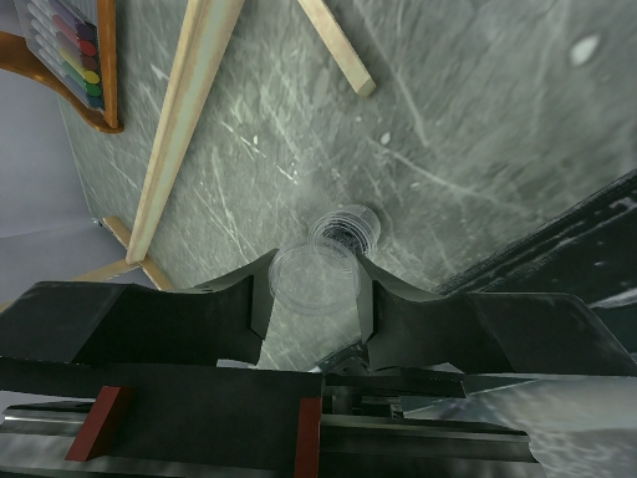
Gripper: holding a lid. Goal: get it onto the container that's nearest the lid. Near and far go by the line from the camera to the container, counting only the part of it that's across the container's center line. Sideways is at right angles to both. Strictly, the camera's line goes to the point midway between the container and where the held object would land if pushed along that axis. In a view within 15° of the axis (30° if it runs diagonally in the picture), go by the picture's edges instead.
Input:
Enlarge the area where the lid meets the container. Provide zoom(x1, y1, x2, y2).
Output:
zoom(220, 160, 380, 320)
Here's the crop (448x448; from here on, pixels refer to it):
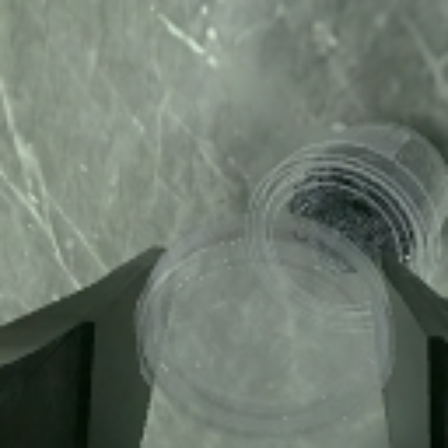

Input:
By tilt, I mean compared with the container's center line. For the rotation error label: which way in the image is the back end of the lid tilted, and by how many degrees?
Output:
Right, 21°

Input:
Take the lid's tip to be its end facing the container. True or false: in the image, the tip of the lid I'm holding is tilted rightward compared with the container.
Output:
False

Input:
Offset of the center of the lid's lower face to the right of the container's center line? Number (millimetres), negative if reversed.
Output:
-2
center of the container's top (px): (331, 249)
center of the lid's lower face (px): (266, 318)
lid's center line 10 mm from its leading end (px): (263, 346)
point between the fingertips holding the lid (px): (270, 245)
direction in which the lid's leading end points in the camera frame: [0.05, -0.47, 0.88]
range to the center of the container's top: 16.1 cm
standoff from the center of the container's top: 40 mm
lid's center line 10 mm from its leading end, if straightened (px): (246, 342)
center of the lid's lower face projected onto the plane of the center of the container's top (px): (324, 247)
